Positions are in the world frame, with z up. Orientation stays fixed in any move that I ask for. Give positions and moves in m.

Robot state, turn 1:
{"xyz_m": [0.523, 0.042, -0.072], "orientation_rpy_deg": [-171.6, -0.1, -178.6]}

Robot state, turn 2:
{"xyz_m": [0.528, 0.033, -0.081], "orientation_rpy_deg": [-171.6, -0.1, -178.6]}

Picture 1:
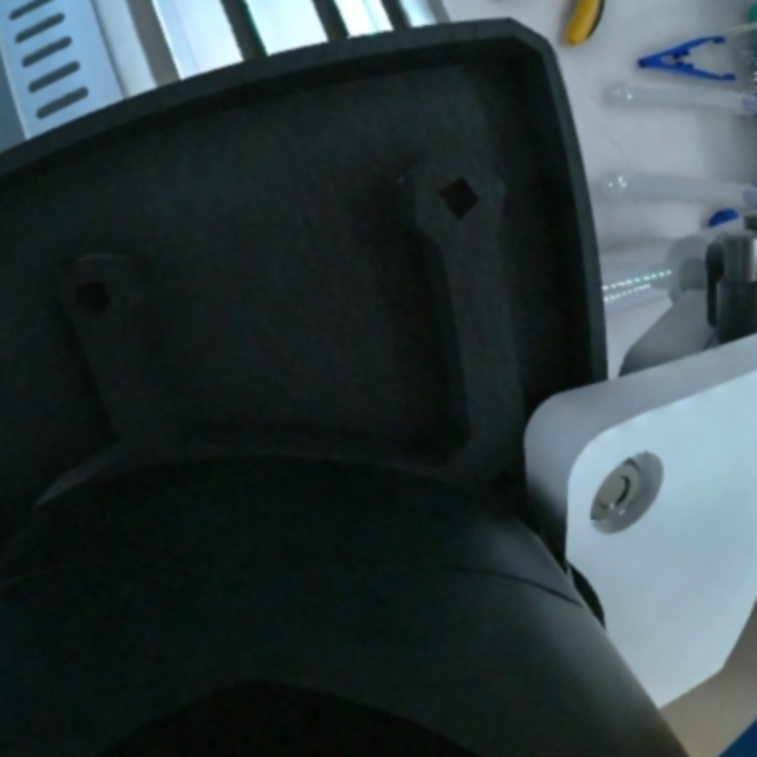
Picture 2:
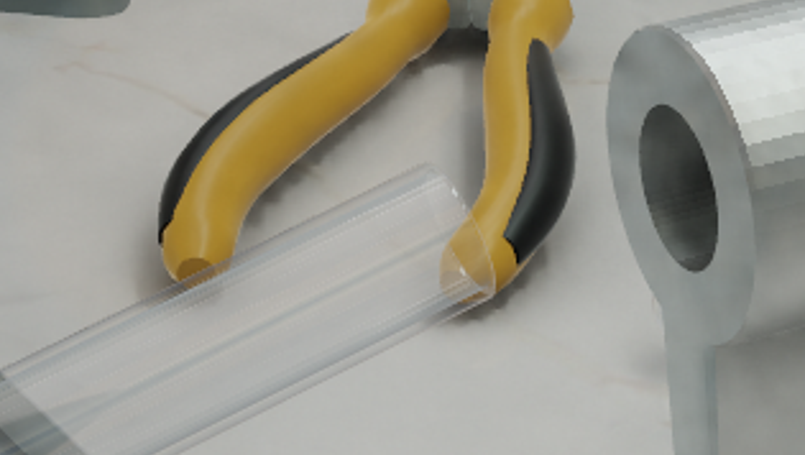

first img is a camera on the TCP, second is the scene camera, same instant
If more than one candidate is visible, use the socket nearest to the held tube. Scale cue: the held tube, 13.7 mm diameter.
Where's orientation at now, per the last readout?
[-171.6, -0.1, -178.6]
